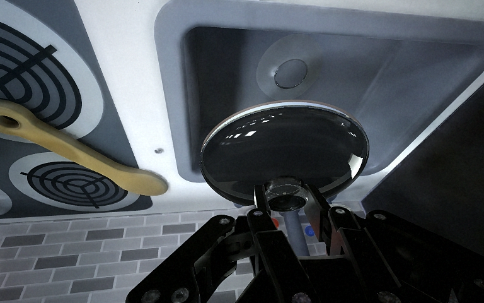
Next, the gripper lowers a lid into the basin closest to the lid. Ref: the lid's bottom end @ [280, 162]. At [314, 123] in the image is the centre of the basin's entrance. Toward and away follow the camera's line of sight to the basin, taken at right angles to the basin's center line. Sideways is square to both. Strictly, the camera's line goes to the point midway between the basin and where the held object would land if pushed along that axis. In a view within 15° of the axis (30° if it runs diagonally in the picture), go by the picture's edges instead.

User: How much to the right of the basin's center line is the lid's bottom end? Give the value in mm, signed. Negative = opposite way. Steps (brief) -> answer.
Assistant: Leading end at [280, 162], basin at [314, 123]
Gap along the axis ≈ 41.2 mm
Pushed straight in, it lands at [270, 125]
Its miss has a component of 42.0 px left
Scale that way ≈ 1.14 px/mm
Offset = 42.0 / 1.14 = 36.8 mm
Answer: -36.8
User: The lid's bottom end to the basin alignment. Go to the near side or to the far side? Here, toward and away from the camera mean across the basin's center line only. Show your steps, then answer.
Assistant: Leading end at [280, 162], basin at [314, 123]
Gap along the axis ≈ 41.2 mm
Pushed straight in, it lands at [270, 125]
Its miss has a component of 14.1 px to the near side
Scale that way ≈ 0.74 px/mm
Offset = 14.1 / 0.74 = 19.1 mm
Answer: far side
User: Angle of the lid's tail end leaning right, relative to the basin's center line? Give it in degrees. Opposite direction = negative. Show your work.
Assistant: Leading end at [280, 162]
30 mm back along its center line: [285, 197]
If it were straight, that would be at [290, 196]
The difference has a component of 5.1 px left
At about 1.43 px/mm, that's 5.1 / 1.43 = 3.6 mm
Its tail end leans asin(3.6 / 30) = 7° that way, so its leading end points right
Answer: -7
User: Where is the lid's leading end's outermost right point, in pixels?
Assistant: [366, 141]
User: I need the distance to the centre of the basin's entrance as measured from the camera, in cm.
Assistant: 22.3 cm
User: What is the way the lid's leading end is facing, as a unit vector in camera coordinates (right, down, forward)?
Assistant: [-0.01, -0.79, 0.61]
